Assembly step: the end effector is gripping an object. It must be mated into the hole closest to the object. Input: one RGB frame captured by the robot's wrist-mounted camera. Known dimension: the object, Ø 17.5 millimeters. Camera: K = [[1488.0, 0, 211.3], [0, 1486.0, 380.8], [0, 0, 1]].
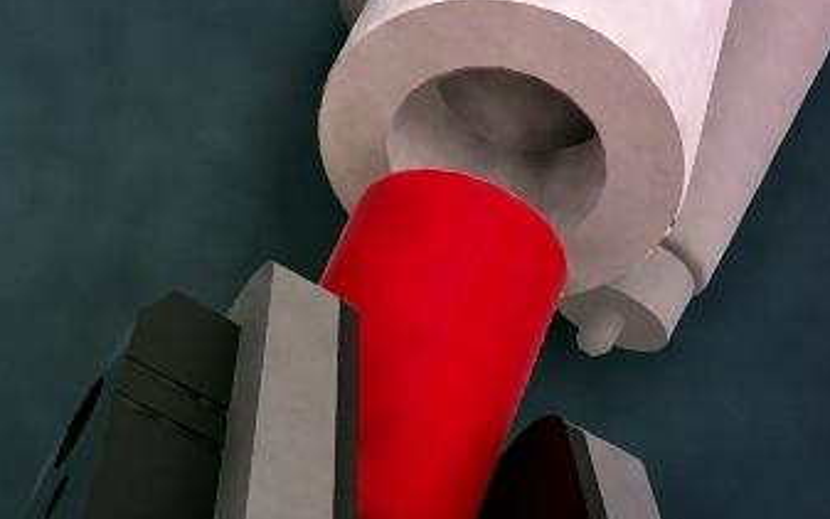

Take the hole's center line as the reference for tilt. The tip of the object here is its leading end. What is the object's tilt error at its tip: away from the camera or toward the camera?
The tip is off by 17° toward the camera.
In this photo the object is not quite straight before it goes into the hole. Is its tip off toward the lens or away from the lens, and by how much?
Toward the lens, 17°
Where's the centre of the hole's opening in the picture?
[494, 161]
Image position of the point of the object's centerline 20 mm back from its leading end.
[375, 444]
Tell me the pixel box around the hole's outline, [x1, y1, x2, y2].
[388, 66, 606, 246]
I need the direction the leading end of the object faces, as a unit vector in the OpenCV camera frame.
[0.40, -0.83, 0.39]
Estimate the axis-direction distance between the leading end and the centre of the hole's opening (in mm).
9.6 mm
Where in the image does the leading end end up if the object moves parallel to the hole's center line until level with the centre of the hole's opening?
[492, 159]
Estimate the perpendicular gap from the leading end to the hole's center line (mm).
0.2 mm
